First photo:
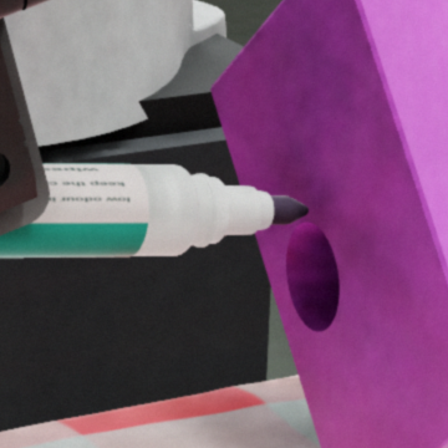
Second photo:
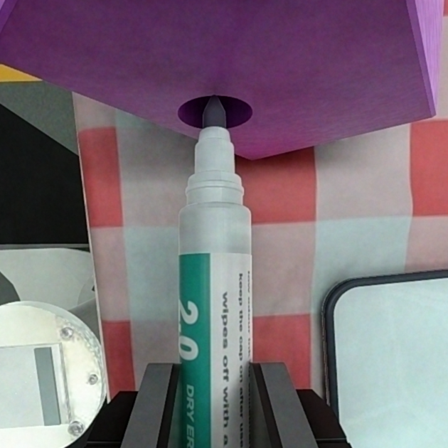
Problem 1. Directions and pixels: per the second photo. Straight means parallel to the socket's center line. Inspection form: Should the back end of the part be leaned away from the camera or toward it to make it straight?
The back end should be leaned 7° away from the camera.
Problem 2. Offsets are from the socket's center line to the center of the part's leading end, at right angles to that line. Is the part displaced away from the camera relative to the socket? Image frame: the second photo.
No
